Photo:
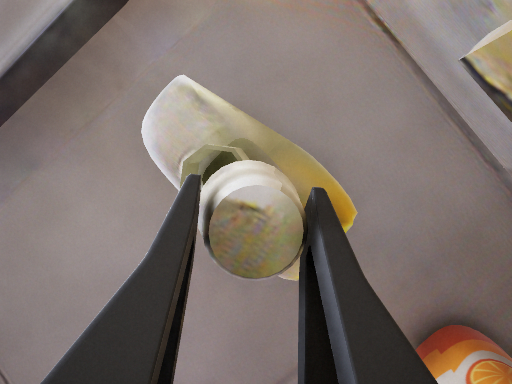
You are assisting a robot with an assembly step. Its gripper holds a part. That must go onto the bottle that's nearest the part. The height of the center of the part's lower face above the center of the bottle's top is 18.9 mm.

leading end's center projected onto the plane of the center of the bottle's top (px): (254, 204)

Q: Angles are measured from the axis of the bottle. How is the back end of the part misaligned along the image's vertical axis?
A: Tilted down
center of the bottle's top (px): (215, 180)

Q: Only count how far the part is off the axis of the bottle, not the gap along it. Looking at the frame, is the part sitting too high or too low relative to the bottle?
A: Too low

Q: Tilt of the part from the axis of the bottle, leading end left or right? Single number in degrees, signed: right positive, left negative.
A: -10

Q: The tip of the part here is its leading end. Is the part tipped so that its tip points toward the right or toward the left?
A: Its tip points toward the left.
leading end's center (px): (248, 211)
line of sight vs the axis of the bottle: 10 degrees
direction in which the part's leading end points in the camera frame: [-0.09, -0.15, 0.98]
